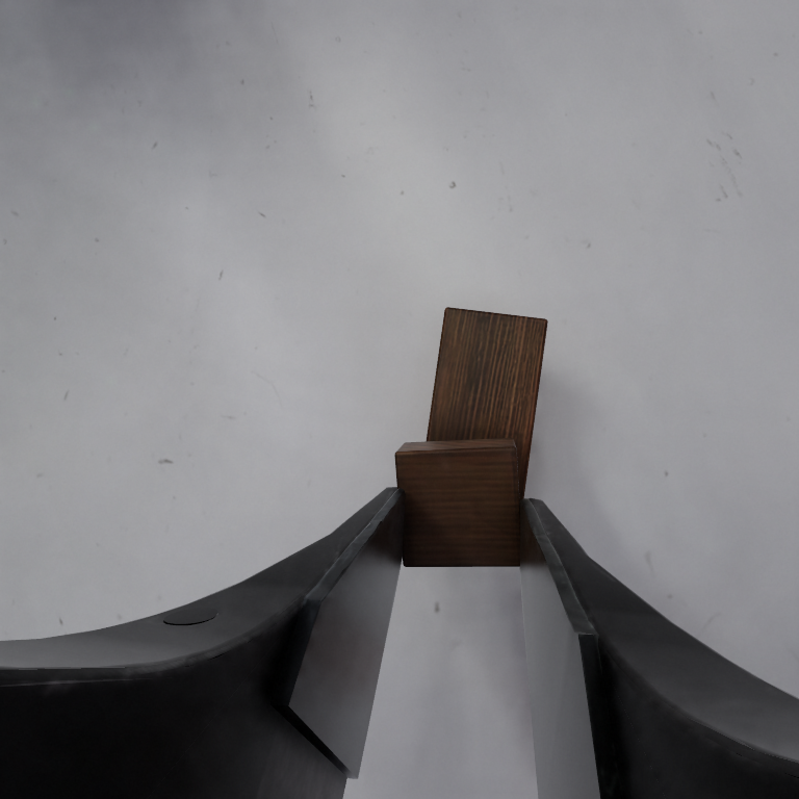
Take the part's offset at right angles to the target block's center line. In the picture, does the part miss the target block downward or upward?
It misses downward in the picture.

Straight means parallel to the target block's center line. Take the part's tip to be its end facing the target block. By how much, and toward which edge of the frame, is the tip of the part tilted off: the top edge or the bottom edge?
8° toward the top edge

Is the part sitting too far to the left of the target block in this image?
Yes

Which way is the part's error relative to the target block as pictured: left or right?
Left

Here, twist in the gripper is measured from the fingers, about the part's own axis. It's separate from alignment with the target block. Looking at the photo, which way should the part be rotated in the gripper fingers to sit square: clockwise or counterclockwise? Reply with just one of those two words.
clockwise

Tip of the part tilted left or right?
Right

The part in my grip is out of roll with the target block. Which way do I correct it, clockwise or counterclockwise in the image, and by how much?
Clockwise, by 12°.
